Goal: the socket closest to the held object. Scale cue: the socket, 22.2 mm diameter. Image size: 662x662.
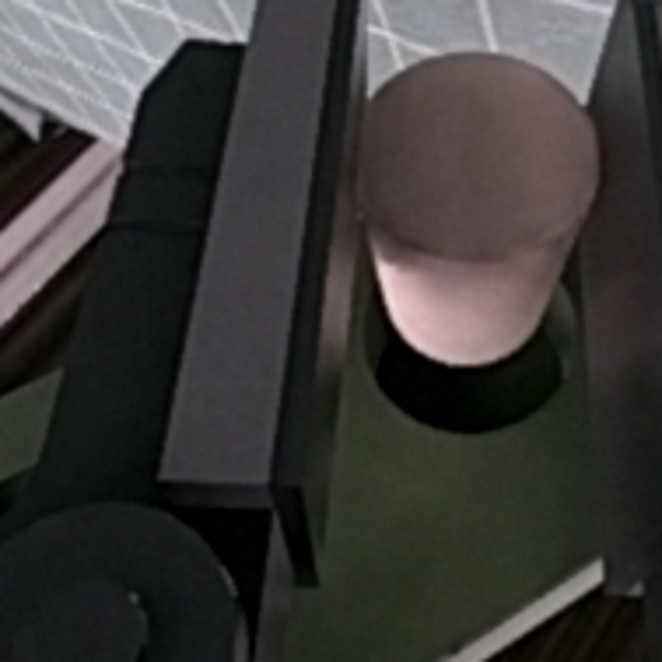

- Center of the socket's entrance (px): (469, 328)
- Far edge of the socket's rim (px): (469, 234)
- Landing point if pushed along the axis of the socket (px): (466, 312)
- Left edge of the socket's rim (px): (362, 330)
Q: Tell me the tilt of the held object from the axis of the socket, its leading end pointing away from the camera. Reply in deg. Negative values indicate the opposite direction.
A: 0
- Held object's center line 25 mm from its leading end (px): (475, 159)
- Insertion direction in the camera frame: [-0.03, 0.49, 0.87]
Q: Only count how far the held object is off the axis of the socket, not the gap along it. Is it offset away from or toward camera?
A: Away
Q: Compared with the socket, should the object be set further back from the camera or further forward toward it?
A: Further forward
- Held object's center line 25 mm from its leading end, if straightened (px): (465, 160)
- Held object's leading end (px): (466, 291)
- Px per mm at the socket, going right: 9.6
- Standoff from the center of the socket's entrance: 5 mm
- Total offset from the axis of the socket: 2 mm
